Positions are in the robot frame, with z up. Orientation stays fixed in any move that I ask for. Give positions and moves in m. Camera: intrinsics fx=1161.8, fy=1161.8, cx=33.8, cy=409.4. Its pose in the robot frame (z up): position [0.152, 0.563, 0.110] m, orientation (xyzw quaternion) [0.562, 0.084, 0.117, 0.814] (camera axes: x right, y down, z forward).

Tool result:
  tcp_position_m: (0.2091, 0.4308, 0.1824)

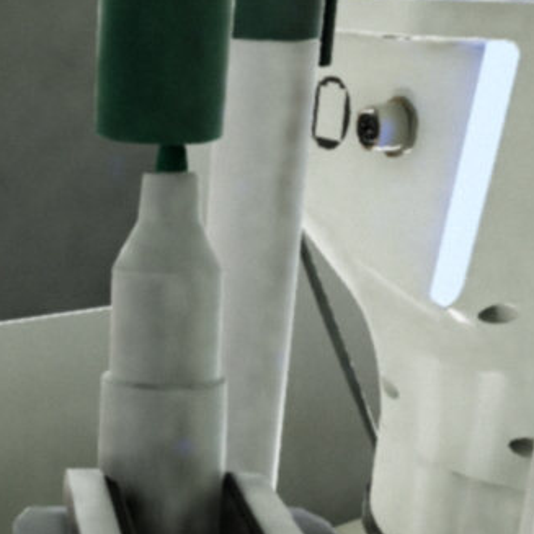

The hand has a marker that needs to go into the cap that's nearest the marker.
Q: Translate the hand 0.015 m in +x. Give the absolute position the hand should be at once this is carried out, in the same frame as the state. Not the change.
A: (0.2241, 0.4308, 0.1824)
